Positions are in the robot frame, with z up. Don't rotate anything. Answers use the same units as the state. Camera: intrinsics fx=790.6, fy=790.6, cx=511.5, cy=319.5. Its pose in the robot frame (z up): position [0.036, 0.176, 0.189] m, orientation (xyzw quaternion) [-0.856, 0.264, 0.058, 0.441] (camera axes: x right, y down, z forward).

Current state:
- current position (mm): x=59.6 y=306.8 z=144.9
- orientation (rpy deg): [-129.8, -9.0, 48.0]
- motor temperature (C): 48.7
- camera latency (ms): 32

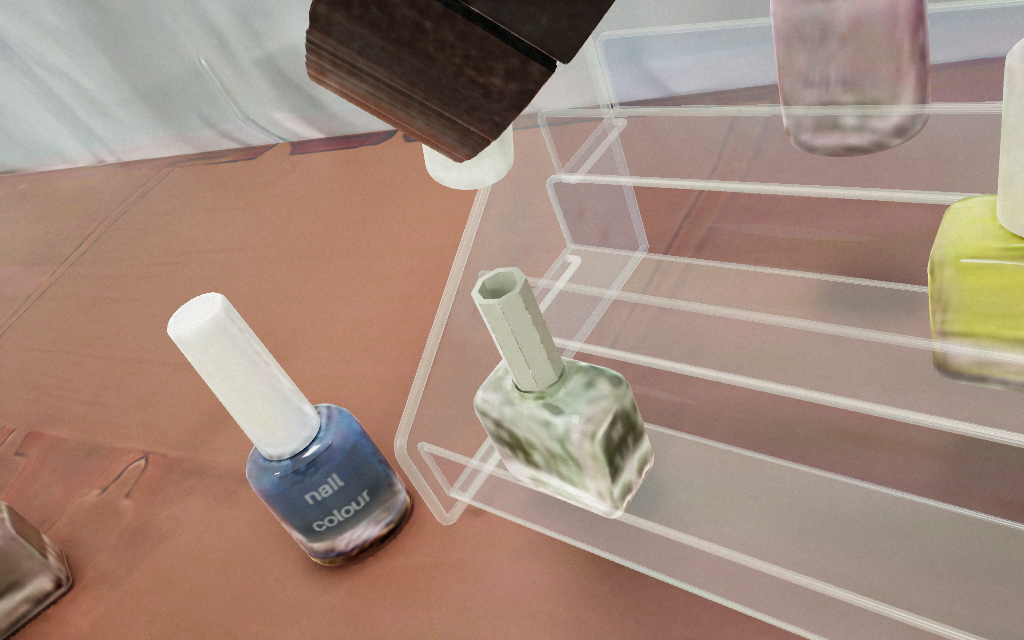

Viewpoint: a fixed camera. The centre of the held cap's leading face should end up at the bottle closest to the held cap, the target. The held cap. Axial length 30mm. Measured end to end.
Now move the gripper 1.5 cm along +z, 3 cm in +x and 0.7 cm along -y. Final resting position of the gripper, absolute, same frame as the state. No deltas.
x=89.6 y=299.8 z=159.9
